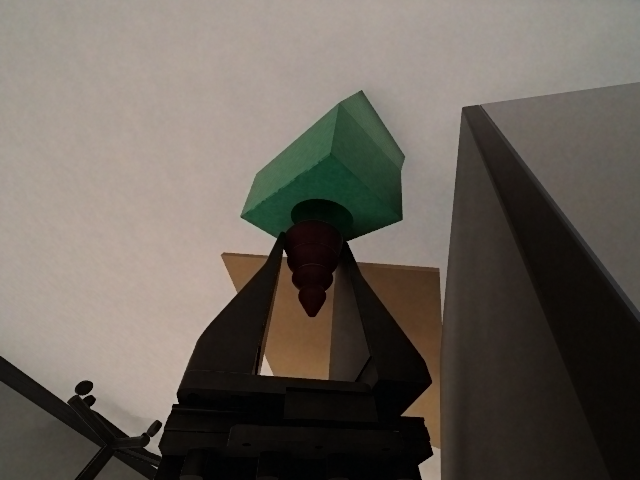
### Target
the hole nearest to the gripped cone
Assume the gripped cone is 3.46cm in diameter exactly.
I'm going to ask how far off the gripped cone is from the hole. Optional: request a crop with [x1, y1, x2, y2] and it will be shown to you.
[220, 180, 410, 370]
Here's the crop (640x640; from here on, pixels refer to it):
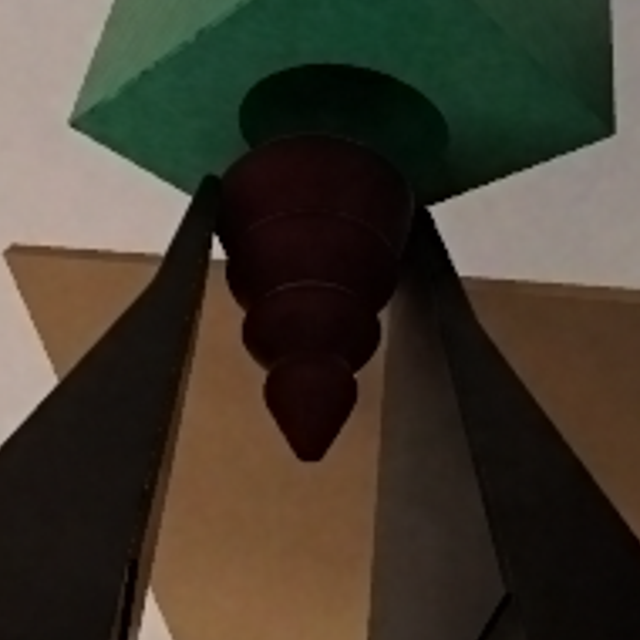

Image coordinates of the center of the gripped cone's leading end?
[313, 189]

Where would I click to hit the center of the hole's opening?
[343, 135]

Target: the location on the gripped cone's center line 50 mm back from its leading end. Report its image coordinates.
[310, 447]

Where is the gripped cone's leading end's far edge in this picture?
[306, 244]

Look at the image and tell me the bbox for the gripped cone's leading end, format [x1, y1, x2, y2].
[229, 125, 396, 244]

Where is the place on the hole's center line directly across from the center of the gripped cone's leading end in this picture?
[339, 156]

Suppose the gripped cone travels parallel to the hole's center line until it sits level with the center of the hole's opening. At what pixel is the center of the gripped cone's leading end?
[317, 168]

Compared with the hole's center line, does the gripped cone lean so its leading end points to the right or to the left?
left

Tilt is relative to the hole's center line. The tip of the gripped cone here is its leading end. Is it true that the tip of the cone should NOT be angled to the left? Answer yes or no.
yes

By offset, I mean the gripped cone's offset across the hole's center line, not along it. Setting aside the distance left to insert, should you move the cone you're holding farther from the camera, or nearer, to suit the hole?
Nearer

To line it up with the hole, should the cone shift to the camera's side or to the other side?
the camera's side

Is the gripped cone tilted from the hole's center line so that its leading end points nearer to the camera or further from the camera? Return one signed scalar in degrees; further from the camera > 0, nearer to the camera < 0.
+13

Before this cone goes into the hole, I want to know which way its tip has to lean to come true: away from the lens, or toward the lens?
Toward the lens
